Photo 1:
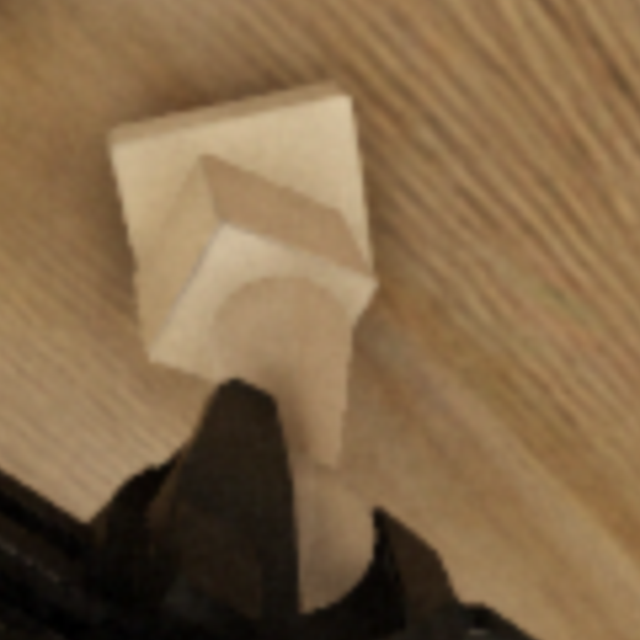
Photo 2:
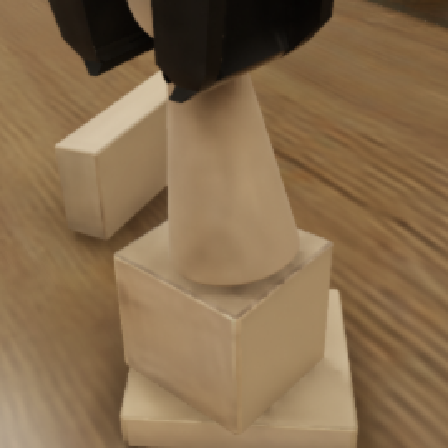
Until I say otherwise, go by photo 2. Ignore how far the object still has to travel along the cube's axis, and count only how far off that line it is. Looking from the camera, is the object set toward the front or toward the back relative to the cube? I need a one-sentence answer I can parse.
It is set toward the front.
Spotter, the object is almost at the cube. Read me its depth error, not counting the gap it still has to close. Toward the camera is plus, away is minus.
+2.7 mm
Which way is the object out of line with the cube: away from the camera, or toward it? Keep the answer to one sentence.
It is out of line toward the camera.
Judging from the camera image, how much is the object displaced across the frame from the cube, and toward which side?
2.3 mm toward the right
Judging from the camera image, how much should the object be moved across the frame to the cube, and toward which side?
2.3 mm toward the left
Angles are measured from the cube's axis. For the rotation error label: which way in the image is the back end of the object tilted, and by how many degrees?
Left, 6°
